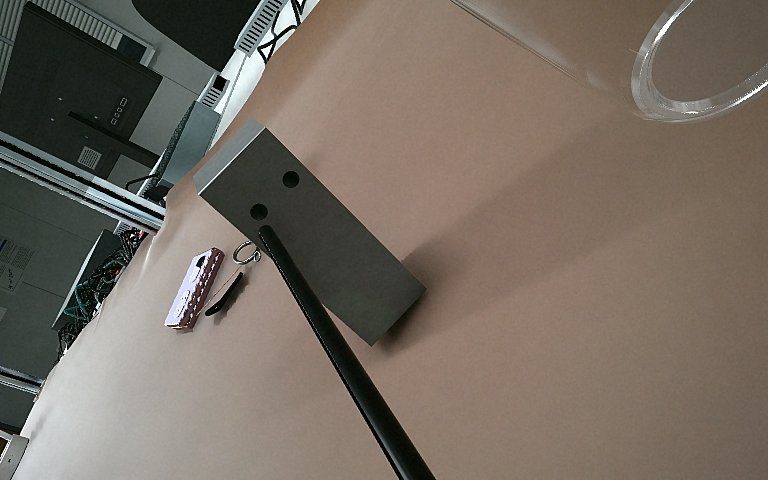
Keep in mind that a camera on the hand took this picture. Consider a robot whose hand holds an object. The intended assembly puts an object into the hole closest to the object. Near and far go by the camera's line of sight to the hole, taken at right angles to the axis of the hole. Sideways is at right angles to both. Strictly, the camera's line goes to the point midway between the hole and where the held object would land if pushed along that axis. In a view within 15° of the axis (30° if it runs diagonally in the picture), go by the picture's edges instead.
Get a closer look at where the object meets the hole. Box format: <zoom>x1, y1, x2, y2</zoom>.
<zoom>210, 170, 310, 270</zoom>
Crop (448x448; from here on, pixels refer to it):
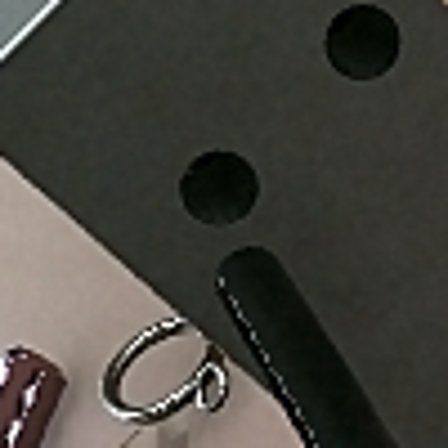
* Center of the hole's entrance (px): (219, 188)
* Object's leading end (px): (250, 280)
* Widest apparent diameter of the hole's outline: 79 px
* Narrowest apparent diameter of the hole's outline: 75 px
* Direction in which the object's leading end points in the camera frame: [-0.38, -0.36, 0.86]
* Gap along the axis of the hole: 26 mm
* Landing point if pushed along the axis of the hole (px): (205, 205)
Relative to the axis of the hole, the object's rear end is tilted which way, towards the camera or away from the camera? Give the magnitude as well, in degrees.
Away, 6°
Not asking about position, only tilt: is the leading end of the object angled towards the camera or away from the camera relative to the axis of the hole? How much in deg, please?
Towards, 6°
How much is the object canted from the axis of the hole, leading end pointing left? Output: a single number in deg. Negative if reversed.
0
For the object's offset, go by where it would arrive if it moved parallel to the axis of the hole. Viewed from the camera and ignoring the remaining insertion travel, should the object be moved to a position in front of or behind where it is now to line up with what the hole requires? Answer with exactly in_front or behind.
in_front
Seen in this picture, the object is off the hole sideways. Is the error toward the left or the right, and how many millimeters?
Toward the left, 2 mm
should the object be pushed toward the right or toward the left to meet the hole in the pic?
toward the right
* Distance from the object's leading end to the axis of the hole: 2 mm
